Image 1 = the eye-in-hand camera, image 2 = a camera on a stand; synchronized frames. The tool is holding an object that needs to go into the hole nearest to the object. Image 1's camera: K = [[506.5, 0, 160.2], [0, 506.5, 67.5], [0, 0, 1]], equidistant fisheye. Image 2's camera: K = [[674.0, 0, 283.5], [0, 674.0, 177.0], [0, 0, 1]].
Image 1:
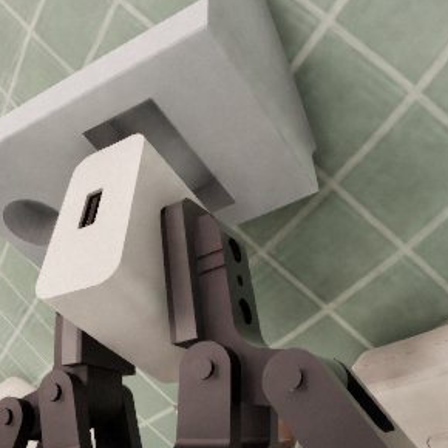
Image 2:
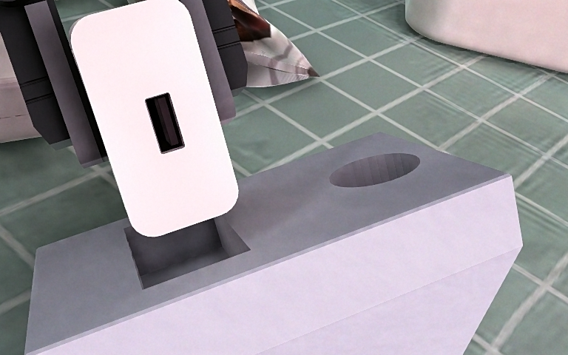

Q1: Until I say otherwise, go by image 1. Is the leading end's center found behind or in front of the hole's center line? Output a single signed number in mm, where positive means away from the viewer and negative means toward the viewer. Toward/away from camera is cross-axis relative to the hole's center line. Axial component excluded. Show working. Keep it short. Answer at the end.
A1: Image 1: leading end at [158, 198], hole at [162, 170]
Image 2: leading end at [174, 199], hole at [180, 238]
Let g be the gap along the axis, d the offset away from image 1's camera, and s the offset to the right in image 1
s ≈ 0.1 mm
In image 1 it looks 8.9 mm out along the axis: 0.68 g + 0.74 d = 8.9
In image 2 it looks 10.0 mm out along the axis: 0.95 g + 0.26 d + 0.19 s = 10.0
Solving: g = 9.6 mm, d = 3.2 mm
So: 3.2
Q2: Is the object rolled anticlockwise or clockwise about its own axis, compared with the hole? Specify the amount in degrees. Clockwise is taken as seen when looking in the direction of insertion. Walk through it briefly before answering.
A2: Across its leading end, its midline runs from [130, 210] to [189, 186]
Matched to the hole, that would run from [130, 210] to [189, 186]
So it's rolled about 0°
So: 0°
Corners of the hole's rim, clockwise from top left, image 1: [81, 133], [150, 97], [236, 202], [171, 228]
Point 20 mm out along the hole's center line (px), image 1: [156, 216]
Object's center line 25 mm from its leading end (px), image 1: [149, 263]
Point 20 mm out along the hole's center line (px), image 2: [157, 167]
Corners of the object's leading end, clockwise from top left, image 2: [125, 191], [197, 168], [236, 209], [144, 241]
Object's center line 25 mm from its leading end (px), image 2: [146, 108]
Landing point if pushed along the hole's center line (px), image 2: [185, 232]
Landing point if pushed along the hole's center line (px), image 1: [161, 177]
